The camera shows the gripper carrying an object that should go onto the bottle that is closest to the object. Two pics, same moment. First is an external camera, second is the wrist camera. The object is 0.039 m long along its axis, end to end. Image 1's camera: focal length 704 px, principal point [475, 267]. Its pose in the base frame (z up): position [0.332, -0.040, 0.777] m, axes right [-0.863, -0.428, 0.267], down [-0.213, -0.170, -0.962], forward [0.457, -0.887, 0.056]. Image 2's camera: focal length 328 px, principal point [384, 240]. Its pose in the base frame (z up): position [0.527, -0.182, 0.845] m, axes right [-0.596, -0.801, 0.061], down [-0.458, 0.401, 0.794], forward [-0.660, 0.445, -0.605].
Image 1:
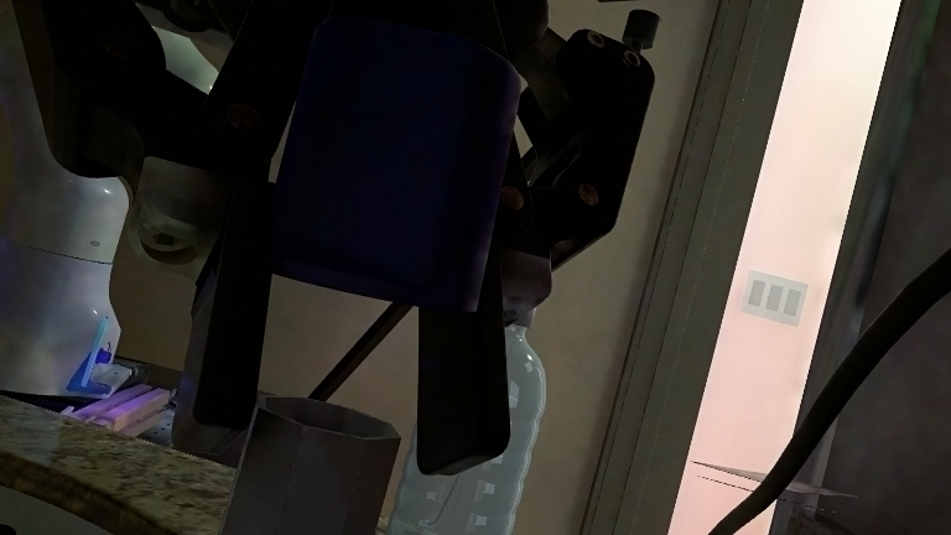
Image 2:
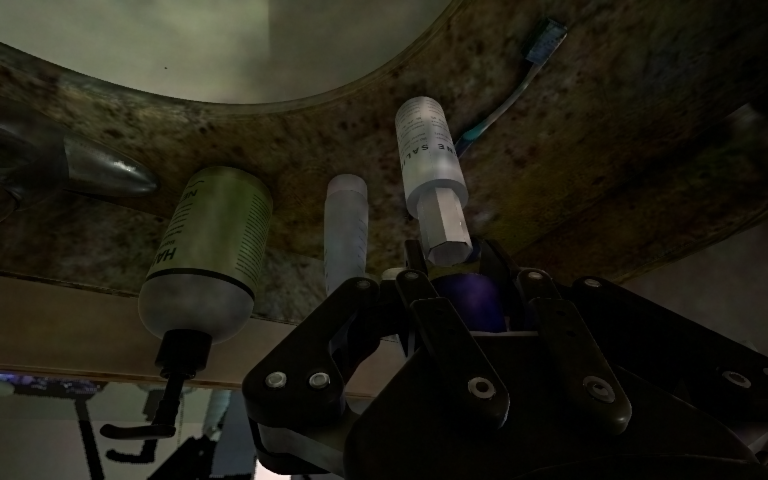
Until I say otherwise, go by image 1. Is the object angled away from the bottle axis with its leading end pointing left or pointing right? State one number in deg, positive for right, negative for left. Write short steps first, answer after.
Leading end at [368, 289]
30 mm back along its center line: [409, 106]
If it were straight, that would be at [419, 110]
The difference has a component of 10.8 px left
At about 6.29 px/mm, that's 10.8 / 6.29 = 1.7 mm
Its rear end leans asin(1.7 / 30) = 3° that way, so its leading end points right
Answer: 3

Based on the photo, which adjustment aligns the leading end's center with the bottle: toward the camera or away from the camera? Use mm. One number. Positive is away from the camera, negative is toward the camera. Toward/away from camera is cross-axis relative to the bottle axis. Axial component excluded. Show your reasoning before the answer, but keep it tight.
Image 1: leading end at [368, 289], bottle at [329, 416]
Image 2: leading end at [458, 291], bottle at [449, 254]
Let g be the gap along the axis, d the offset away from image 1's camera, and s the offset to the right in image 1
s ≈ 0.4 mm
In image 1 it looks 20.4 mm out along the axis: 0.98 g + 0.19 d = 20.4
In image 2 it looks 17.5 mm out along the axis: 0.84 g - 0.45 d + 0.31 s = 17.5
Solving: g = 20.8 mm, d = 0.2 mm
Answer: -0.2

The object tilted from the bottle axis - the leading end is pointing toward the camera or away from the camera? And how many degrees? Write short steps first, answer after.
Leading end at [368, 289]
30 mm back along its center line: [409, 106]
If it were straight, that would be at [419, 110]
The difference has a component of 2.0 px toward the camera
At about 1.54 px/mm, that's 2.0 / 1.54 = 1.3 mm
Its rear end leans asin(1.3 / 30) = 2° that way, so its leading end points away from the camera
Answer: Away, 2 degrees

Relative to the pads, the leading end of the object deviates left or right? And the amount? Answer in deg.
Right, 1 degree
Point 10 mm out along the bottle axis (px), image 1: [347, 354]
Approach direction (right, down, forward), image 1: [-0.27, 0.96, -0.06]
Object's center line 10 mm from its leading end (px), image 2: [461, 312]
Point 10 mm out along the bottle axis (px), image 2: [452, 271]
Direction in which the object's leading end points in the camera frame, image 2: [0.01, -0.81, 0.59]
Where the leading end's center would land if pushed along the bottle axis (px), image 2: [449, 254]
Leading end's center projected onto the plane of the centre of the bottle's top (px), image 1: [332, 416]

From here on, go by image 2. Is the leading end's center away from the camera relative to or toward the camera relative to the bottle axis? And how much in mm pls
Away, 0.1 mm
